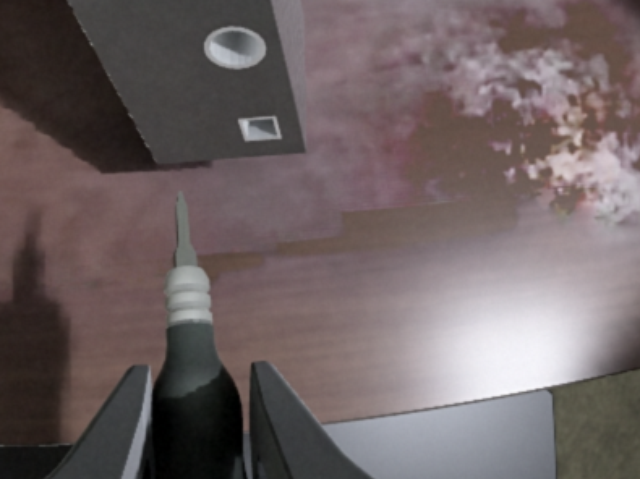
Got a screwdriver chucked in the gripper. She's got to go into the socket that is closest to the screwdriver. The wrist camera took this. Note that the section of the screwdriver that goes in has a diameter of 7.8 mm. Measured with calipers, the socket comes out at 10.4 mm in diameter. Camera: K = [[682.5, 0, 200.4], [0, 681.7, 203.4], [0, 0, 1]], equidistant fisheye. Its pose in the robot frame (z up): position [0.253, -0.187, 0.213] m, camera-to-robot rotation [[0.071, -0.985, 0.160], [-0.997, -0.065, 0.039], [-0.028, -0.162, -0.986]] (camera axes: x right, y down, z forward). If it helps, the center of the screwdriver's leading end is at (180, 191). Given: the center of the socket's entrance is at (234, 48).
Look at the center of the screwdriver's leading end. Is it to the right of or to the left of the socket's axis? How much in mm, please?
left, 8.0 mm

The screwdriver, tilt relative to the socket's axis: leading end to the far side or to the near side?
near side

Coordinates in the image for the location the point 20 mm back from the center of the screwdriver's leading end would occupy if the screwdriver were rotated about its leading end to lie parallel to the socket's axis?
(169, 295)

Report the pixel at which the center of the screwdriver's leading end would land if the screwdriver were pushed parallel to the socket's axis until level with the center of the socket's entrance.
(195, 47)

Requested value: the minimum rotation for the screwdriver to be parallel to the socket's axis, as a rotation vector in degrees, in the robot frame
[-3, 6, -8]

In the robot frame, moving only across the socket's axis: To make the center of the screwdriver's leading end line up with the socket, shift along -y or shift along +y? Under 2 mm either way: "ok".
-y

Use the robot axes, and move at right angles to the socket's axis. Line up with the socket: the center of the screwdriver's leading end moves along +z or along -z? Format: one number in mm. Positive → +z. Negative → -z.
0.4

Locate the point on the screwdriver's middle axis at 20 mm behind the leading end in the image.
(187, 299)

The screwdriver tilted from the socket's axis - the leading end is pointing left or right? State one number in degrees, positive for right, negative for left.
-8.8

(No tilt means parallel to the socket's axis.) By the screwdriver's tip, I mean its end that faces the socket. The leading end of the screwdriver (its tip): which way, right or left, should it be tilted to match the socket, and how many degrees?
Right, 8.8°

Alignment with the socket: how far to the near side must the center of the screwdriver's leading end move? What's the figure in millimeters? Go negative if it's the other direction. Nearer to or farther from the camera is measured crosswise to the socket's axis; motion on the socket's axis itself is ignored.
0.8

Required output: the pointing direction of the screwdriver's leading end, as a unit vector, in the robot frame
[0.96, 0.15, -0.25]

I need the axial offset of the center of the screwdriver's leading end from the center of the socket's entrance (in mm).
35.0 mm

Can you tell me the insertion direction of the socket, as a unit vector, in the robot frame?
[0.94, 0.00, -0.35]

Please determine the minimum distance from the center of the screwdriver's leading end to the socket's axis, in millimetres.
8.1 mm
